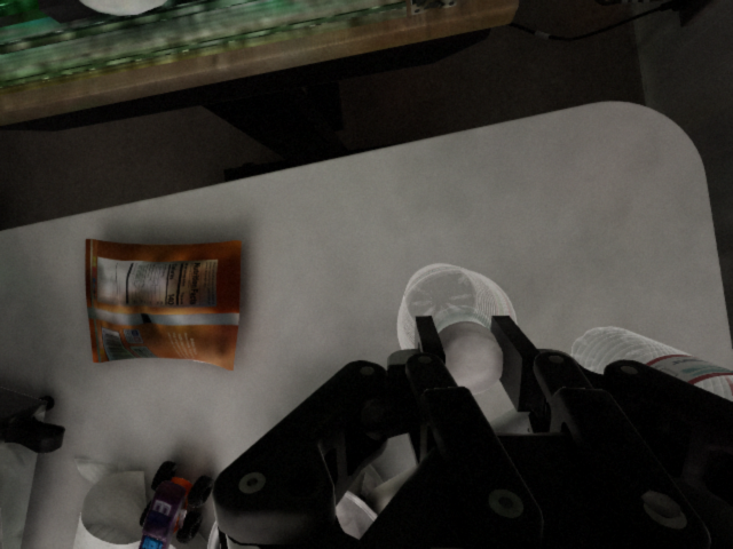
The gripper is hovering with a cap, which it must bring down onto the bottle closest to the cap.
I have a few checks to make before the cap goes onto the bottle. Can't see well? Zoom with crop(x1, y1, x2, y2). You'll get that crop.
crop(390, 280, 540, 430)
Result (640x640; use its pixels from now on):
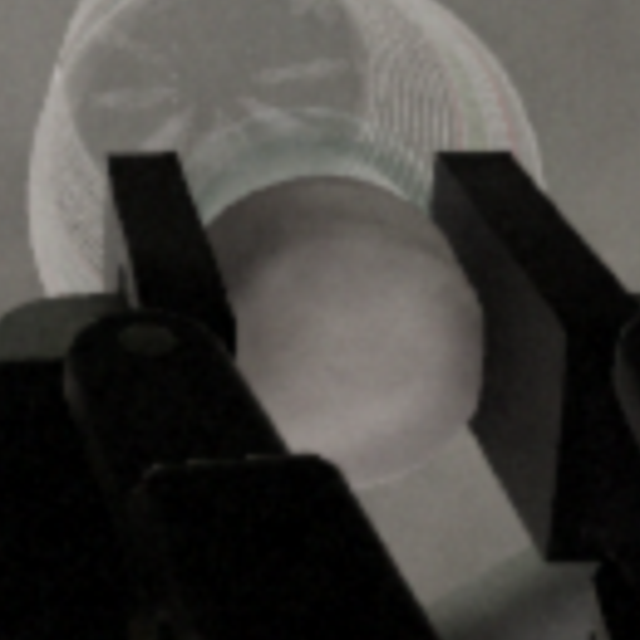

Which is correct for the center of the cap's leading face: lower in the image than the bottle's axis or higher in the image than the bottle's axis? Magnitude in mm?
lower, 0.7 mm

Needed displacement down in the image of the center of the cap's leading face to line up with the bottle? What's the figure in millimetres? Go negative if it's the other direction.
-0.7

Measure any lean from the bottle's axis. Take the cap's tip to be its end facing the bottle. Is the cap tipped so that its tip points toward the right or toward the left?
Its tip points toward the left.

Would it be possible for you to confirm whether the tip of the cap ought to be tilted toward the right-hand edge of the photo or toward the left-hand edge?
It ought to be tilted toward the right-hand edge.

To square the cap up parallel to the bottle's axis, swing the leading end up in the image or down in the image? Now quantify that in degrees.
down, 14.2°

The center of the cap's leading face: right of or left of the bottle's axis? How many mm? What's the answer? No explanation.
left, 1.4 mm

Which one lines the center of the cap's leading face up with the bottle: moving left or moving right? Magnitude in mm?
right, 1.4 mm
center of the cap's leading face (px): (315, 307)
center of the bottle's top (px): (313, 268)
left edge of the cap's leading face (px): (169, 308)
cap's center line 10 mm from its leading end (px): (337, 361)
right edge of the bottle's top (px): (456, 272)
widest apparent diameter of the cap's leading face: 293 px
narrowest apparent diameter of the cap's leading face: 252 px
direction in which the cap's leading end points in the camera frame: [0.04, -0.30, 0.95]
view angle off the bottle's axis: 14.9°

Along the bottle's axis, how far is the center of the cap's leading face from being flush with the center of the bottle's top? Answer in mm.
Can't tell exactly from nearly end-on: about 2 to 21 mm. A look from the side would settle it.
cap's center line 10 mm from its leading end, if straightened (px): (329, 335)
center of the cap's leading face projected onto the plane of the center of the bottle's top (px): (299, 275)
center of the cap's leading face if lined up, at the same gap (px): (330, 300)
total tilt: 15.1°
